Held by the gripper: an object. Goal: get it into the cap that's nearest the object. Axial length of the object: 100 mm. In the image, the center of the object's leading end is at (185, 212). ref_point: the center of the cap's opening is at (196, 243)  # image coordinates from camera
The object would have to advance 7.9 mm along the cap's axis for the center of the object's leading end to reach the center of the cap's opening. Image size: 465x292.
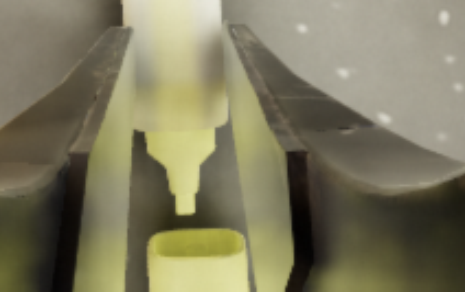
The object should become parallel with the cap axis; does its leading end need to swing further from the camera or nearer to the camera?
nearer
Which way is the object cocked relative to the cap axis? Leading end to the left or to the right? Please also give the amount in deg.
0°
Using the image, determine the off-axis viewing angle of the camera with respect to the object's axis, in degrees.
60°
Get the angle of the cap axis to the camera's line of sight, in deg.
66°
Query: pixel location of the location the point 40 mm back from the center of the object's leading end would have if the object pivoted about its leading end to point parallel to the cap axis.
(175, 41)
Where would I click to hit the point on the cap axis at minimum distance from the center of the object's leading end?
(194, 208)
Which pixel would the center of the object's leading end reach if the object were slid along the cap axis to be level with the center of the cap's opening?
(187, 248)
